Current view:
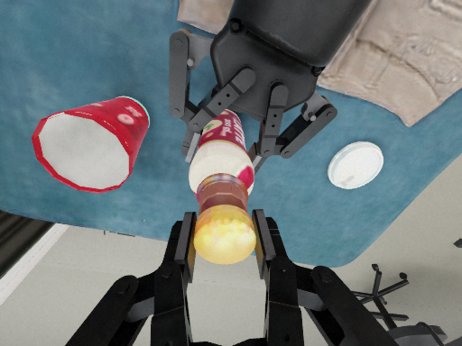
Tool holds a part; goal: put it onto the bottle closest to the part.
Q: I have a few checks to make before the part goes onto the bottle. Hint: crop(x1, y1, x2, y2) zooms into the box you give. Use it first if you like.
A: crop(170, 150, 270, 250)
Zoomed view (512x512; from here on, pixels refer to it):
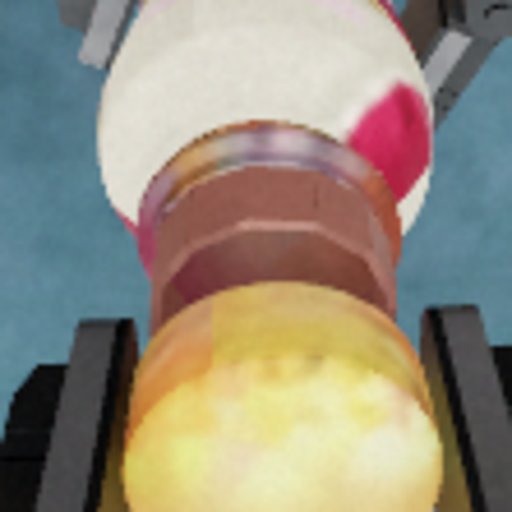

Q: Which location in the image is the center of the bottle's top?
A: (273, 318)

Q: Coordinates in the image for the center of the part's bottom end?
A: (278, 393)

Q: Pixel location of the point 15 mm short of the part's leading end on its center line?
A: (280, 477)

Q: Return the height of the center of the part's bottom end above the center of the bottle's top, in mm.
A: 4.4 mm

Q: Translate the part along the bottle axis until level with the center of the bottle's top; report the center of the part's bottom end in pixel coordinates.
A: (277, 369)

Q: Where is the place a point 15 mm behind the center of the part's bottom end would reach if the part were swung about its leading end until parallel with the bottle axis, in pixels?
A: (282, 487)

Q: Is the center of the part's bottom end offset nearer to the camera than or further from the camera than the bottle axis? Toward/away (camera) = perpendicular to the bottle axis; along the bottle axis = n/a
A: Further

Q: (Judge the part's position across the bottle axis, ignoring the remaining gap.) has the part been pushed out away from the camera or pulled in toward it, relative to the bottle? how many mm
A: pushed out away from the camera, 9.4 mm

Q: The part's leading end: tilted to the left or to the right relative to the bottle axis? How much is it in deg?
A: Right, 0.6°

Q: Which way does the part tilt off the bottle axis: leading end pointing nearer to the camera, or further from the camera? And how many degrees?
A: Further, 6.2°

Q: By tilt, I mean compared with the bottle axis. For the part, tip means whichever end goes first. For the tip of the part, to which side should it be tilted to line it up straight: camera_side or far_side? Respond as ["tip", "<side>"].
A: ["tip", "camera_side"]
